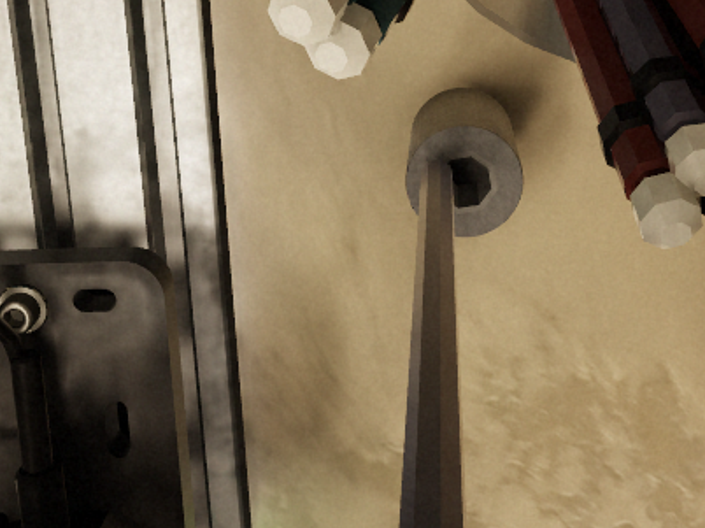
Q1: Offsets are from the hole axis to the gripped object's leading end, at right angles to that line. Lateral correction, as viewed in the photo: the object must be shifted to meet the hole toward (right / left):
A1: Right
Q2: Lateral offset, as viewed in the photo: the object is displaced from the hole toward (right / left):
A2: Left
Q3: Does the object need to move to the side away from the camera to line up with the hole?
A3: Yes
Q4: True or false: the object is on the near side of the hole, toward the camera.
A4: True
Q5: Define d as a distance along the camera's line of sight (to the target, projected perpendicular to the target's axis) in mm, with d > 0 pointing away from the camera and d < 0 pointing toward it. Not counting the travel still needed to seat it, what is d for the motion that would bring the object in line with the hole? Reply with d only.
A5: 3.0
